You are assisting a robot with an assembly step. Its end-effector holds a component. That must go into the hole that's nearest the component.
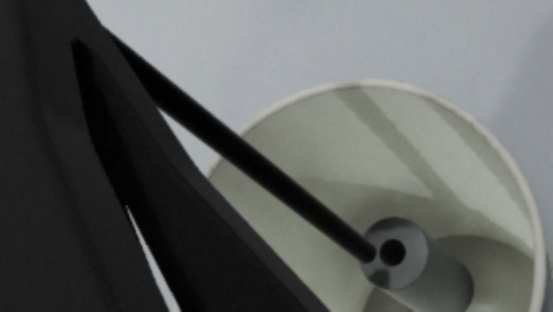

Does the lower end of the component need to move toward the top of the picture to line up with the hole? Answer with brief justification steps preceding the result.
Leading end at (366, 252), hole at (392, 252)
Gap along the axis ≈ 10.9 mm
Pushed straight in, it lands at (383, 265)
Its miss has a component of 11.1 px toward the bottom of the picture
Scale that way ≈ 4.41 px/mm
Offset = 11.1 / 4.41 = 2.5 mm
So: Yes
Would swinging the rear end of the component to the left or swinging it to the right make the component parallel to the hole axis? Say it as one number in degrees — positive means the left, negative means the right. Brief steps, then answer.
Leading end at (366, 252)
50 mm back along its center line: (254, 165)
If it were straight, that would be at (264, 181)
The difference has a component of 9.5 px to the left
At about 5.08 px/mm, that's 9.5 / 5.08 = 1.9 mm
Its rear end leans asin(1.9 / 50) = 2° that way, so its leading end points to the right
So: -2
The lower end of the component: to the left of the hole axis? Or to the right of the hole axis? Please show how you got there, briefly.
Leading end at (366, 252), hole at (392, 252)
Gap along the axis ≈ 10.9 mm
Pushed straight in, it lands at (383, 265)
Its miss has a component of 9.8 px to the left
Scale that way ≈ 4.3 px/mm
Offset = 9.8 / 4.3 = 2.3 mm
So: Left
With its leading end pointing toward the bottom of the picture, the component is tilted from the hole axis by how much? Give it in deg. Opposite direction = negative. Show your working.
Leading end at (366, 252)
50 mm back along its center line: (254, 165)
If it were straight, that would be at (264, 181)
The difference has a component of 18.6 px toward the top of the picture
At about 5.23 px/mm, that's 18.6 / 5.23 = 3.6 mm
Its rear end leans asin(3.6 / 50) = 4° that way, so its leading end points toward the bottom of the picture
So: 4
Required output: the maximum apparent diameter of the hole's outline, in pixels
28
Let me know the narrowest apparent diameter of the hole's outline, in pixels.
26
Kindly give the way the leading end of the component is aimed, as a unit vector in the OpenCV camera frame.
[0.53, 0.48, 0.70]
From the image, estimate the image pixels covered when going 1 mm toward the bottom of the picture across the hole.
4.4
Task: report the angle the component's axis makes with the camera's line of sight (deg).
30
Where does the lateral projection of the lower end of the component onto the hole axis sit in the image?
(375, 239)
